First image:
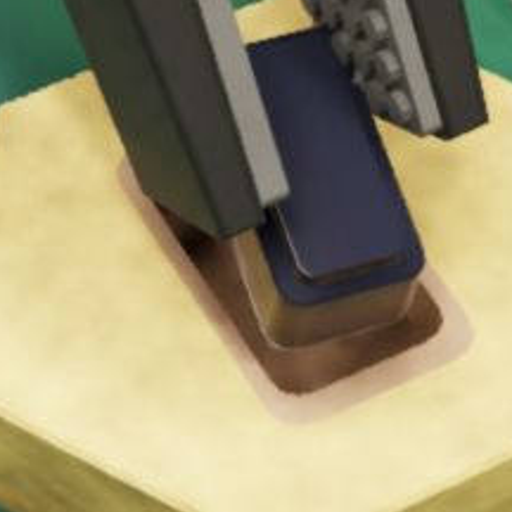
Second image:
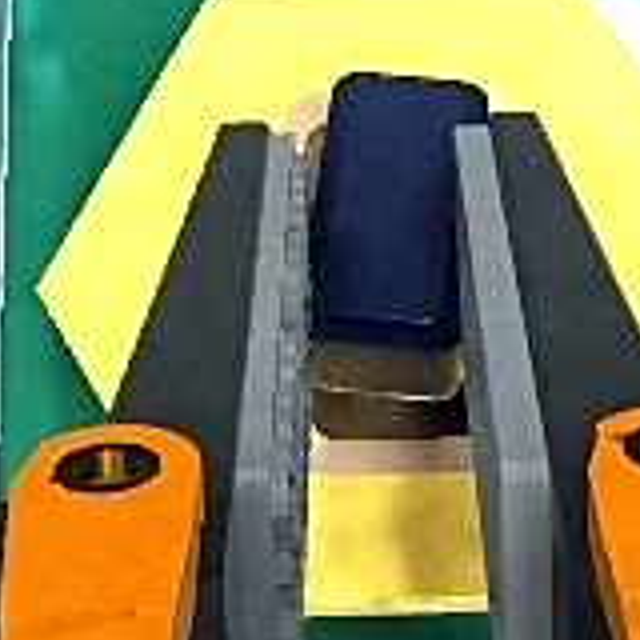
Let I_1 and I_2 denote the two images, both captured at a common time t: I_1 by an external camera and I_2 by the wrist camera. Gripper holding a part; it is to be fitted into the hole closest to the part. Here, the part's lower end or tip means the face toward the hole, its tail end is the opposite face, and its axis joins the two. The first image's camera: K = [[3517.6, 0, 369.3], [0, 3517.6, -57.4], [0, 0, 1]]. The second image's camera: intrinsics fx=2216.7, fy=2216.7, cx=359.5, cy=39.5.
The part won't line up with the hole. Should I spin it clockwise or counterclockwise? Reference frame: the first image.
Spin it 9° counterclockwise.
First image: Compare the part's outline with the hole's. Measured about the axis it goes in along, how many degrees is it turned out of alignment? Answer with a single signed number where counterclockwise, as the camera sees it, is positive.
-9 degrees
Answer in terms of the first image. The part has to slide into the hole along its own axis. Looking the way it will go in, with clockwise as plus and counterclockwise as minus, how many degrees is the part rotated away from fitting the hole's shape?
+9°
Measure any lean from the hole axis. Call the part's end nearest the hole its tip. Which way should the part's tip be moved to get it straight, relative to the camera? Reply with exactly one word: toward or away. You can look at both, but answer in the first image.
toward
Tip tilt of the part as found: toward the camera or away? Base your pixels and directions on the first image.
As found, the tip is tilted 13° away from the camera.
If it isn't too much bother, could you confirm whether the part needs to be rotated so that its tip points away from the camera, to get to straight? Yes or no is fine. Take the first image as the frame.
No
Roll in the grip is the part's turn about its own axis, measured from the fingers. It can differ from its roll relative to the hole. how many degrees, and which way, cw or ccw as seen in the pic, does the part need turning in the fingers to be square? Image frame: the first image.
9° ccw
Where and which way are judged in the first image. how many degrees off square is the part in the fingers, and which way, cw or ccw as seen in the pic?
9° cw
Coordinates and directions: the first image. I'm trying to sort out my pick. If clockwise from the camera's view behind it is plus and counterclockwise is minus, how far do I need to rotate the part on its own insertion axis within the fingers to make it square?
-9°
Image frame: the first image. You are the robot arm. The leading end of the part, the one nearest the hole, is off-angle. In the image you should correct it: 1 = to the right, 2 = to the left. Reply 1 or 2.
1
